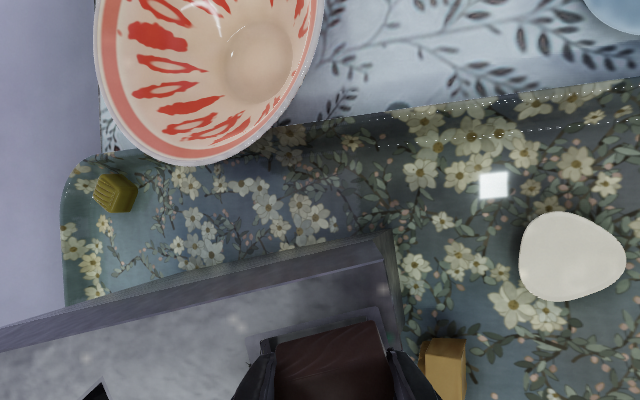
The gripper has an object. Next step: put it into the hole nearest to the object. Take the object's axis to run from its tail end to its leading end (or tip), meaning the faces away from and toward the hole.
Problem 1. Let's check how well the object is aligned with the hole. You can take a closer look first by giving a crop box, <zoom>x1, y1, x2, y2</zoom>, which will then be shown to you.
<zoom>190, 170, 420, 400</zoom>
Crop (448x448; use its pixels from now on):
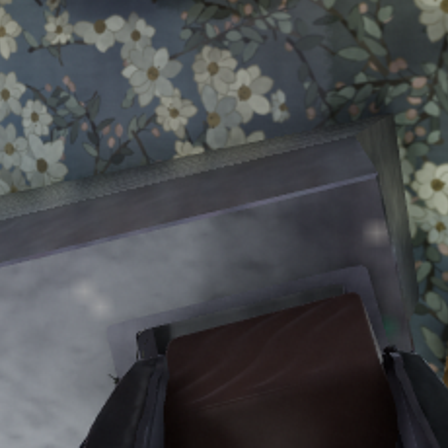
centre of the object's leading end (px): (274, 350)
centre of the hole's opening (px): (251, 356)
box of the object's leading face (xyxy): [174, 287, 380, 411]
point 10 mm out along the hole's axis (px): (254, 397)
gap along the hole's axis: 3 mm
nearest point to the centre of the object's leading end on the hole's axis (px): (252, 368)
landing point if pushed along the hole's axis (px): (273, 338)
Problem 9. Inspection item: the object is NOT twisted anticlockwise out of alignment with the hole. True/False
False
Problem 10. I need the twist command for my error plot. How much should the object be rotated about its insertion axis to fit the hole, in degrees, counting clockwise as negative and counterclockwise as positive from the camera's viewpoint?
-3°
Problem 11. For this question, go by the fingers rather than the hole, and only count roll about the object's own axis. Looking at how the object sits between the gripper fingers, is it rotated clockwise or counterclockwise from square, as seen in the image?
Counterclockwise
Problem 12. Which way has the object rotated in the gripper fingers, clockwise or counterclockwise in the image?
Counterclockwise
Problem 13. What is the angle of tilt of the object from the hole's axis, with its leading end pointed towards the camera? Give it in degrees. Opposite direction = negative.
-3
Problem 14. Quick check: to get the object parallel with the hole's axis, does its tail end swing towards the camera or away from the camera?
away
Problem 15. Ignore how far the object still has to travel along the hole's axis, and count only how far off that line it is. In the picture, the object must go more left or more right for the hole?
More left
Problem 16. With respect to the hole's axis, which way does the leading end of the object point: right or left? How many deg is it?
right, 3°
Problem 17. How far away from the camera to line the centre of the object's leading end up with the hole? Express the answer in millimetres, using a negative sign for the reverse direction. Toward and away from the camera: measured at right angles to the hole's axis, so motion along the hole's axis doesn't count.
3
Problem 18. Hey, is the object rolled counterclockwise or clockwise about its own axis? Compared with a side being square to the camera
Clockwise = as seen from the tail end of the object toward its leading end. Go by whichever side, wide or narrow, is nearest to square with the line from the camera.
counterclockwise
